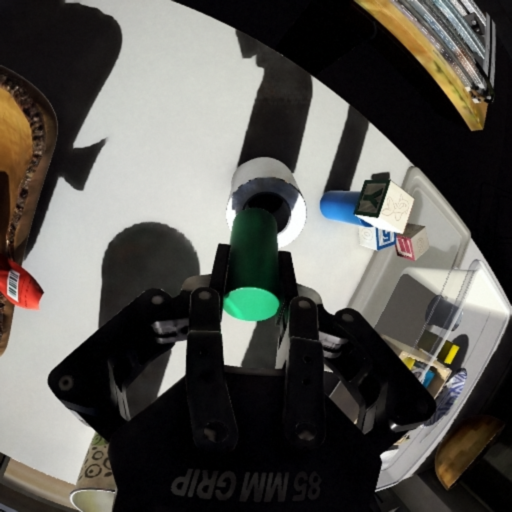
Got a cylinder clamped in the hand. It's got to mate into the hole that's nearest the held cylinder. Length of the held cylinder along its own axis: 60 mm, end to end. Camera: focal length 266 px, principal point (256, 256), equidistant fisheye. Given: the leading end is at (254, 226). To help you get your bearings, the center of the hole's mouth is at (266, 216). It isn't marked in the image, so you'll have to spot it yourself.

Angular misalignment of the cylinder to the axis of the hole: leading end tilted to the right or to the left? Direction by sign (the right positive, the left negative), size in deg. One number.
3
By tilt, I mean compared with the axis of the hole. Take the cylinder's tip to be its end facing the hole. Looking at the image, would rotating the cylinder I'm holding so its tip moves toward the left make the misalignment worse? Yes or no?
No
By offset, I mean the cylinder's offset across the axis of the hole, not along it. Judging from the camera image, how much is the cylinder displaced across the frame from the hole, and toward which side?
8 mm toward the left
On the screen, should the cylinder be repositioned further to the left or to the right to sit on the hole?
It should be repositioned further to the right.
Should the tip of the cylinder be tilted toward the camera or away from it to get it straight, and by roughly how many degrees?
Away from the camera, 11°
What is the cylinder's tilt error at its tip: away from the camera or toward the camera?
The tip is off by 11° toward the camera.
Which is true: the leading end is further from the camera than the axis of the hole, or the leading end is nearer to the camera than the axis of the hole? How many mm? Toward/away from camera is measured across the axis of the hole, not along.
further, 4 mm
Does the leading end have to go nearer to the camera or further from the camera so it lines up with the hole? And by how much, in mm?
nearer, 4 mm
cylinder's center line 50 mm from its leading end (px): (251, 287)
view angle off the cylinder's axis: 38 degrees
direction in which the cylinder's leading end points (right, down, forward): [0.03, -0.70, 0.71]
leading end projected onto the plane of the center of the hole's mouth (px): (254, 222)
